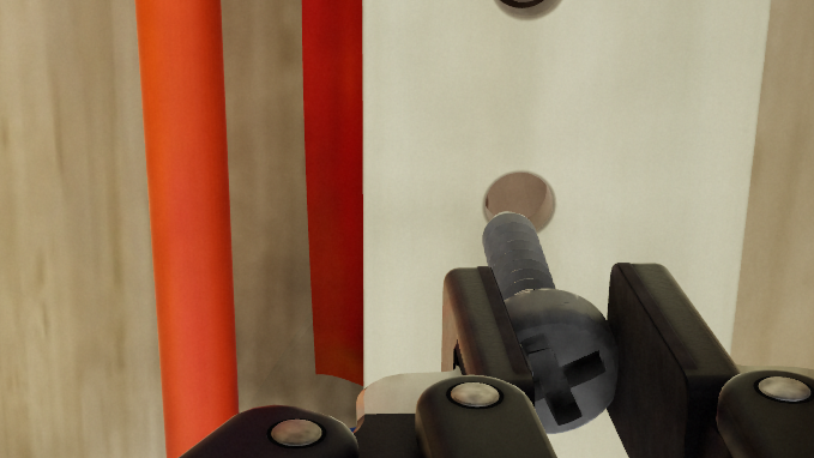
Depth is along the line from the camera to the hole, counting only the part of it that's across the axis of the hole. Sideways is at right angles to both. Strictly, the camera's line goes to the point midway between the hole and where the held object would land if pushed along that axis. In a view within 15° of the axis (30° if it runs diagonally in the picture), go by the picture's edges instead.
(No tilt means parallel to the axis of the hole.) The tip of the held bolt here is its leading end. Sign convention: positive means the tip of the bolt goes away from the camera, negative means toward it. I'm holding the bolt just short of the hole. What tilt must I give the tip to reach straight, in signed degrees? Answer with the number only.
4.0
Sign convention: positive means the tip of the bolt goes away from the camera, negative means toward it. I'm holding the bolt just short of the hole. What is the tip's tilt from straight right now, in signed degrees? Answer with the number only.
-4.0
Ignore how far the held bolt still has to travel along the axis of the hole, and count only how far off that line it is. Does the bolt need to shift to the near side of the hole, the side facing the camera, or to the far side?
far
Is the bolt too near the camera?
Yes
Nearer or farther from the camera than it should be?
nearer
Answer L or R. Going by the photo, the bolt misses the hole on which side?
L
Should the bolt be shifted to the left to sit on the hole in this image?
No
